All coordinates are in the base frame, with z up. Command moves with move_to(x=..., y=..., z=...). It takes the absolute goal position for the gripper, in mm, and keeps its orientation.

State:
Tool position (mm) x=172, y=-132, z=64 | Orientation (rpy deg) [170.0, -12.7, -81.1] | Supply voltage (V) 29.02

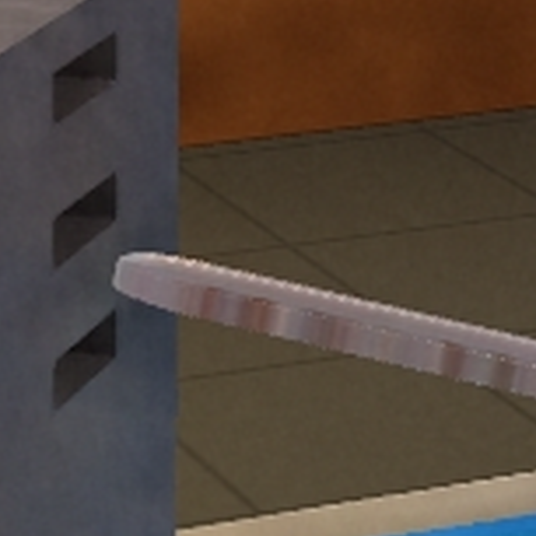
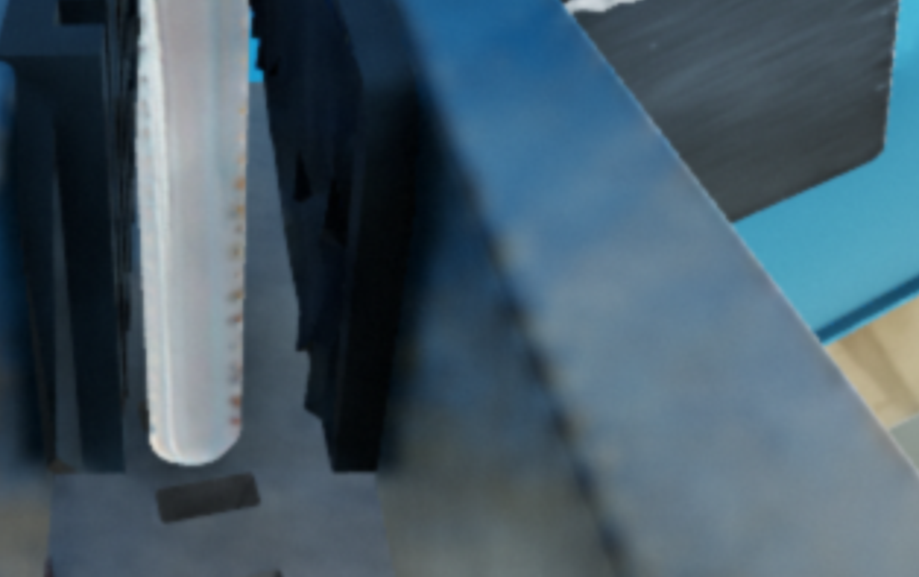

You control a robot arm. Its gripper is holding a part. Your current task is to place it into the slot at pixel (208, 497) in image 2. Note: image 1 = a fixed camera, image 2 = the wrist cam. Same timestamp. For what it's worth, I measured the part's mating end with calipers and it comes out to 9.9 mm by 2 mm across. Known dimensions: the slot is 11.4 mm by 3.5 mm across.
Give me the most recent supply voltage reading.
29.02 V

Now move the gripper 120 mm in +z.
move_to(x=172, y=-132, z=184)
